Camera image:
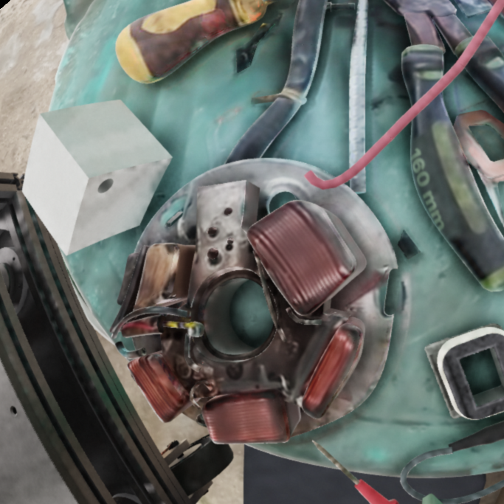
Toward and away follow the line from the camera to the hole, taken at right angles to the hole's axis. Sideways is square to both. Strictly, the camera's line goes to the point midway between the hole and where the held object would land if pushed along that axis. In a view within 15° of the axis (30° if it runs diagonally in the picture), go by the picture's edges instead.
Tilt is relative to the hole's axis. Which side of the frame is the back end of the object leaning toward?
Right
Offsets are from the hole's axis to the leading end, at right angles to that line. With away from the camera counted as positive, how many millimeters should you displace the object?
-6.8 mm
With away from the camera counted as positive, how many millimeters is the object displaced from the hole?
6.8 mm
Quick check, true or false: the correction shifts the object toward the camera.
True
